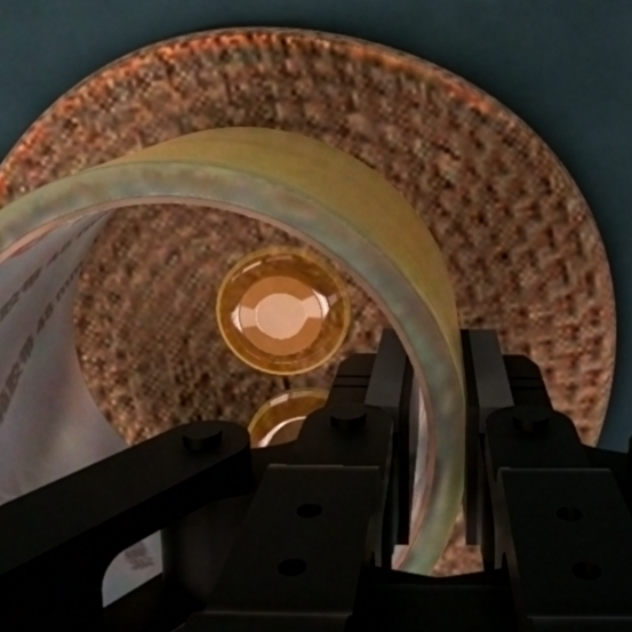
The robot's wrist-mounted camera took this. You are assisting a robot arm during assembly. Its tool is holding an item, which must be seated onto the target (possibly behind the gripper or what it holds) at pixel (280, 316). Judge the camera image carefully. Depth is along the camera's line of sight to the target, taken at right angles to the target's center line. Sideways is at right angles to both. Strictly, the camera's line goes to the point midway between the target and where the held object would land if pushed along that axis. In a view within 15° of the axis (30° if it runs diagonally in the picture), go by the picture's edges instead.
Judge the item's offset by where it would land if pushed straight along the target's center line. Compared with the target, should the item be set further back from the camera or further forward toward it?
Further forward
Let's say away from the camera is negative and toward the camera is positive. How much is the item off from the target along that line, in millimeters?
-4.1 mm
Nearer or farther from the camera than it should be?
farther
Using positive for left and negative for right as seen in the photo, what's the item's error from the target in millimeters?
+3.5 mm
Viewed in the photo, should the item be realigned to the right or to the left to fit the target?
Right
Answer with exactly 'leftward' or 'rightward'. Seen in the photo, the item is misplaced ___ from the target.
leftward
